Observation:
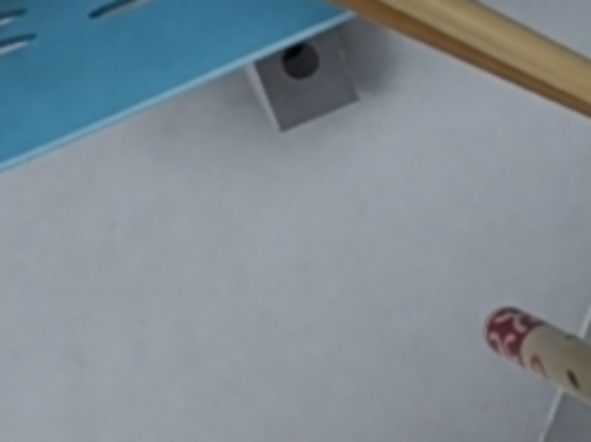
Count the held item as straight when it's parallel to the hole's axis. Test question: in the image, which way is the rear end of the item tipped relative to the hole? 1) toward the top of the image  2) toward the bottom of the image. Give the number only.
1

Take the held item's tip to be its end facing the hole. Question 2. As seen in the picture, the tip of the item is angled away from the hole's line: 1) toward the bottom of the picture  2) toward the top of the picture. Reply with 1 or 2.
1

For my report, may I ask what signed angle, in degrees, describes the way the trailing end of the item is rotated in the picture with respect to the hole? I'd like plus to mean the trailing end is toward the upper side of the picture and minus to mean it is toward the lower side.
+11°

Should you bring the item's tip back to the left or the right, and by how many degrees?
The right, 4°

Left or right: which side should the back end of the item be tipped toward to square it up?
Left

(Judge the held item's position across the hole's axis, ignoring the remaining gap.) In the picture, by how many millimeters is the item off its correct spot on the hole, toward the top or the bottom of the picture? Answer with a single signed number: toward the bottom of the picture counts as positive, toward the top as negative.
-1.3 mm

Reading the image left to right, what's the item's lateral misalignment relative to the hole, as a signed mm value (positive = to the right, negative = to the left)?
-3.2 mm

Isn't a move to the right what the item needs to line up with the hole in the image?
Yes
